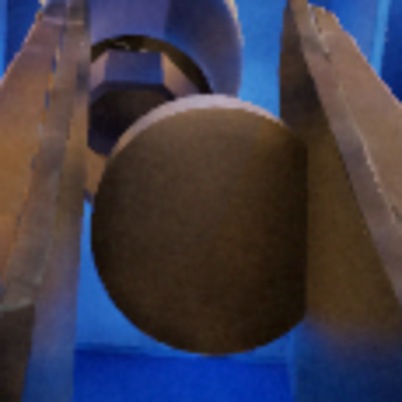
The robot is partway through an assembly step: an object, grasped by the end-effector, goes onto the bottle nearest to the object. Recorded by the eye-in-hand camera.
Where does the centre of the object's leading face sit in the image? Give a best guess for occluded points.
(208, 205)
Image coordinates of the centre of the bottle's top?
(130, 149)
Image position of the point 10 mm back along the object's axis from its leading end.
(212, 219)
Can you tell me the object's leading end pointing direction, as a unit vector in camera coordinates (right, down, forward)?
[0.00, -0.07, 1.00]
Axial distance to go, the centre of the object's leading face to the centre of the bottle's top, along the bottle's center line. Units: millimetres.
23.7 mm
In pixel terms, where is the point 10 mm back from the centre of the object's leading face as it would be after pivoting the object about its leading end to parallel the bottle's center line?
(211, 239)
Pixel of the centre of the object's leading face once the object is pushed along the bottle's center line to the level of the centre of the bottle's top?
(202, 140)
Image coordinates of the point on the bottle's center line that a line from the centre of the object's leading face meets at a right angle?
(126, 216)
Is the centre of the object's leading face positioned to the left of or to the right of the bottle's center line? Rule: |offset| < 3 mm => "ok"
Right
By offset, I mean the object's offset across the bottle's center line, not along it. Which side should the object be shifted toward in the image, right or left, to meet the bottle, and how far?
Left, 10.0 mm
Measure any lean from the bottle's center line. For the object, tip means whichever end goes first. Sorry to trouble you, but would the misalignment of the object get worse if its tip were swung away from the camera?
Yes
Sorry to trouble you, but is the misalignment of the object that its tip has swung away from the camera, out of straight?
Yes
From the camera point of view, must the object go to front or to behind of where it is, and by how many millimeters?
To behind, 1.2 mm
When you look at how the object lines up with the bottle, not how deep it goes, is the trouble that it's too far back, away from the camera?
No
